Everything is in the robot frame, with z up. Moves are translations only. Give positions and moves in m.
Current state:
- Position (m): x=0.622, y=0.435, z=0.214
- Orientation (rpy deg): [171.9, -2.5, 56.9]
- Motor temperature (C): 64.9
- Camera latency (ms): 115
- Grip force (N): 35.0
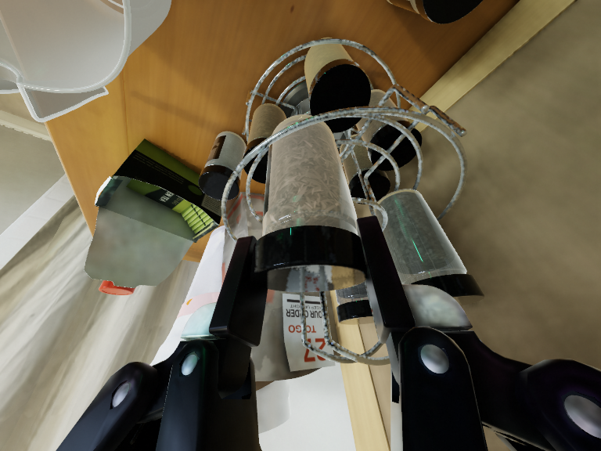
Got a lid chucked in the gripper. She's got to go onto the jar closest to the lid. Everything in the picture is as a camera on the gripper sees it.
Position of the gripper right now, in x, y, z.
x=0.622, y=0.435, z=0.214
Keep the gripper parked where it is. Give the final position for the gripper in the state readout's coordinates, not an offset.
x=0.622, y=0.435, z=0.214
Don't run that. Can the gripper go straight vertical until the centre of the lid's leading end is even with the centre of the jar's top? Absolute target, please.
x=0.622, y=0.435, z=0.210
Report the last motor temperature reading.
64.9 C
